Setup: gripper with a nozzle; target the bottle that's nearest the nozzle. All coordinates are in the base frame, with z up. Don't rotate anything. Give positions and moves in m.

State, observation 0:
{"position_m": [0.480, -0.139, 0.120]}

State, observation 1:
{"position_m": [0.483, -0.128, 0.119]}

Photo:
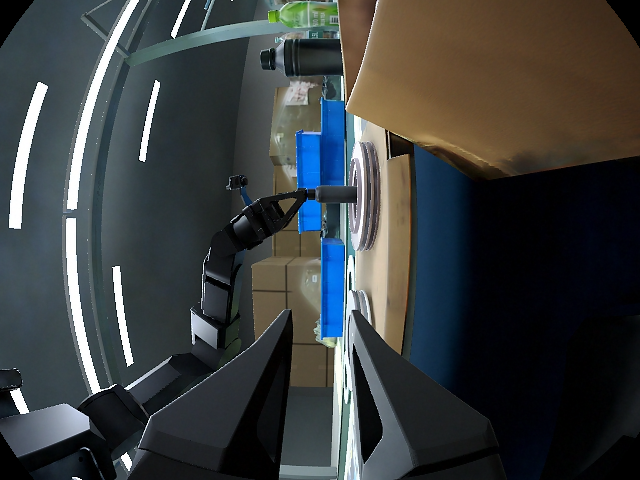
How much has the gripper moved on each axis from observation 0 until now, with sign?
[0.003, 0.011, -0.001]
